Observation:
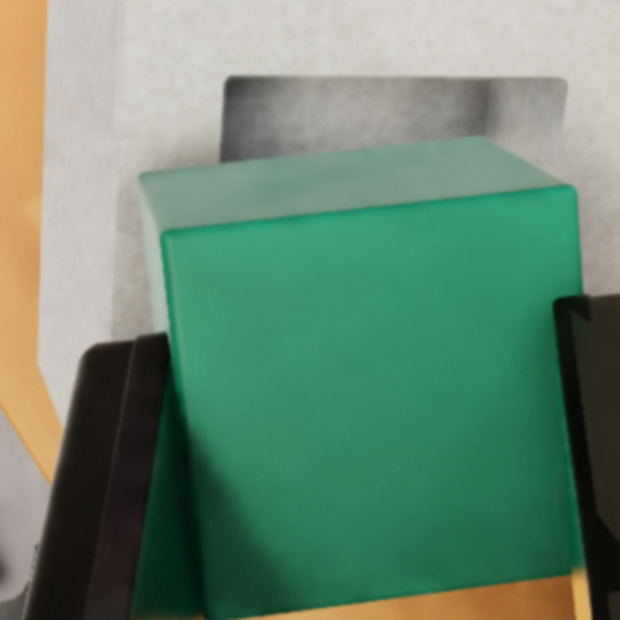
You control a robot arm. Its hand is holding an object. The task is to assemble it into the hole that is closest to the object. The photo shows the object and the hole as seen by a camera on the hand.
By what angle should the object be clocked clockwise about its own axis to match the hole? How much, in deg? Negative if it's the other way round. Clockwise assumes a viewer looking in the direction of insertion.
8

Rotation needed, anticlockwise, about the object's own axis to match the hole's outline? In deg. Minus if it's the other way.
-8

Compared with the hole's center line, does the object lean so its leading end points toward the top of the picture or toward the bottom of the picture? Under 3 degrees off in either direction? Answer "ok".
down

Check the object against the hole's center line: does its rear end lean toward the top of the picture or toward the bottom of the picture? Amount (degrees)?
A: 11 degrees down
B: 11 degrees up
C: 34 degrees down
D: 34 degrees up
B

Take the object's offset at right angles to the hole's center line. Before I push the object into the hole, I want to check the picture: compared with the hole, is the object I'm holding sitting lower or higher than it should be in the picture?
lower

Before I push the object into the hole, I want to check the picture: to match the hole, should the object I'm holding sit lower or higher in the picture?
higher

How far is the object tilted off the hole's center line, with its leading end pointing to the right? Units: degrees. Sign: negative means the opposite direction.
8

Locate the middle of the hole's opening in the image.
(384, 244)

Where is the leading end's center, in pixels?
(328, 321)

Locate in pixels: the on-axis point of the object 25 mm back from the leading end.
(376, 391)

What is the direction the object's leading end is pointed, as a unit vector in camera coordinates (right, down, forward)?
[-0.14, -0.24, 0.96]

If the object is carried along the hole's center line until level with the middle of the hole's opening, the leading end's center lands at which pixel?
(310, 297)

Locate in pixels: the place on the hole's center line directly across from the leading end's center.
(404, 266)

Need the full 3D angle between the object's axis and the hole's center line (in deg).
13 degrees
